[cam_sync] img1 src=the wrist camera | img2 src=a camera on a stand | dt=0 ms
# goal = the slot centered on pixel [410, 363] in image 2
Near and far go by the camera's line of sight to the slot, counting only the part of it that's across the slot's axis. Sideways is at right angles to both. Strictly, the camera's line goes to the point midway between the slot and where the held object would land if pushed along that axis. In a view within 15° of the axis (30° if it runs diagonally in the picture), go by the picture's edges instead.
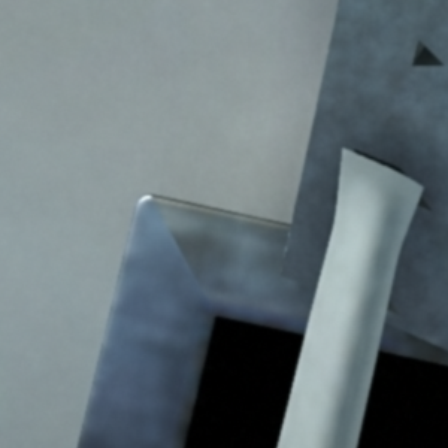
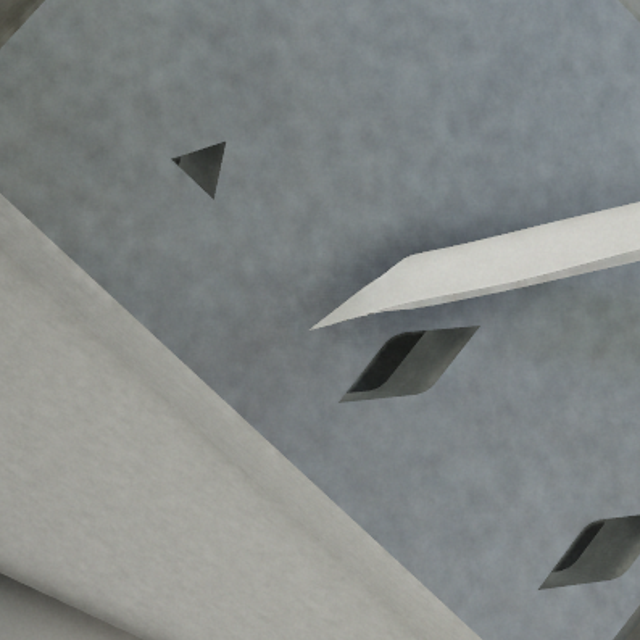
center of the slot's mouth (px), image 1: [392, 179]
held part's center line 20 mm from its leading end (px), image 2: [498, 260]
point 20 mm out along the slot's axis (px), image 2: [503, 369]
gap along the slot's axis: 7 mm
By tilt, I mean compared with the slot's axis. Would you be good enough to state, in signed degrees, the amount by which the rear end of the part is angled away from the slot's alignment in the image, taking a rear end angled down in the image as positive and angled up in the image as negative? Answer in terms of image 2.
-8°
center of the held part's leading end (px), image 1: [384, 166]
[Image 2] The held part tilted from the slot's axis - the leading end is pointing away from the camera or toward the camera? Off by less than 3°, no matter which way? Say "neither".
toward
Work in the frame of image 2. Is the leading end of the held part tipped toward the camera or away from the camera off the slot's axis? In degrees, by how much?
11° toward
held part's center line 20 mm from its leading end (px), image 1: [357, 281]
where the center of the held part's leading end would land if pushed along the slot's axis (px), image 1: [403, 134]
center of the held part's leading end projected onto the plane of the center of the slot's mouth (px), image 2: [332, 291]
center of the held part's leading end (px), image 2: [362, 291]
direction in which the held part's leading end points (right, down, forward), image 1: [0.14, -0.71, 0.69]
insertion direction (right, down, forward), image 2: [-0.51, 0.04, 0.86]
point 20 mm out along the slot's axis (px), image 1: [336, 274]
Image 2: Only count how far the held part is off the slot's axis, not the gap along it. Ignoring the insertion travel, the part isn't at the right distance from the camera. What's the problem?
It's too close to the camera.
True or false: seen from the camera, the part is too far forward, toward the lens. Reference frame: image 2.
True
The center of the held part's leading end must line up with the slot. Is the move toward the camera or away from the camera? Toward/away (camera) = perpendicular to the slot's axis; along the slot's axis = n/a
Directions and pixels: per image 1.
away
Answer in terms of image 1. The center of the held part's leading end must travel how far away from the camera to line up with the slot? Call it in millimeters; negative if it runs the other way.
9
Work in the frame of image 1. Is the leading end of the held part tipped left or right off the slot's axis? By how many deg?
14° left
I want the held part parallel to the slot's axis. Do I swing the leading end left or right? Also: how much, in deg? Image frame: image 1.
14° right
